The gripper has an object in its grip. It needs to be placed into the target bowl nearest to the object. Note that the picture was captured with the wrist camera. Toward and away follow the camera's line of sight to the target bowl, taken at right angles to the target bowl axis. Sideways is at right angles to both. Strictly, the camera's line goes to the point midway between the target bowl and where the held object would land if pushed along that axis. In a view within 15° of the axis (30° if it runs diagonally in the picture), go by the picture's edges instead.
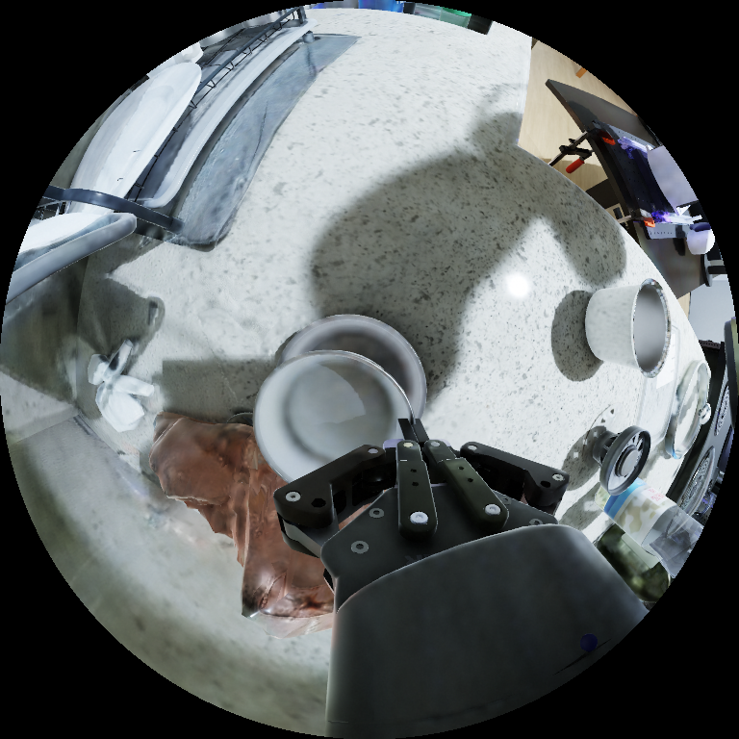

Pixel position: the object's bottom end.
(339, 412)
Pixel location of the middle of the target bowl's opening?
(347, 395)
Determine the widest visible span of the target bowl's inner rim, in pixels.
147 px
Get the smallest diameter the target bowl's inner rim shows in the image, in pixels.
140 px
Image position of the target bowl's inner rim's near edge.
(376, 323)
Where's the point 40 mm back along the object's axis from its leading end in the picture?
(330, 434)
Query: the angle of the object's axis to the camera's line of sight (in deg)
23°
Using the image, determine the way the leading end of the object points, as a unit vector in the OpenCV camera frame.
[0.03, -0.20, 0.98]
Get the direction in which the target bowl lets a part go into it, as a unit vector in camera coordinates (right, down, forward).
[0.02, -0.18, 0.98]
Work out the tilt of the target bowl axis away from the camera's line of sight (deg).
17°
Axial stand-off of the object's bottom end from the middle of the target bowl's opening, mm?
Can't tell exactly at this size: about 0 to 21 mm. A closer look would help.
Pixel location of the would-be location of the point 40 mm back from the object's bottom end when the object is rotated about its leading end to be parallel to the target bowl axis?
(331, 432)
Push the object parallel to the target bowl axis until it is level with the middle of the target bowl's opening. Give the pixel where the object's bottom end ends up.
(341, 407)
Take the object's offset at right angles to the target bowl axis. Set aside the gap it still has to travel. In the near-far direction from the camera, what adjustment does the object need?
Move it nearer the camera.
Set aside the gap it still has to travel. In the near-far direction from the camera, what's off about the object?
It's too far from the camera.
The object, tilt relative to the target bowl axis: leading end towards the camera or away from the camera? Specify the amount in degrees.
towards, 2°
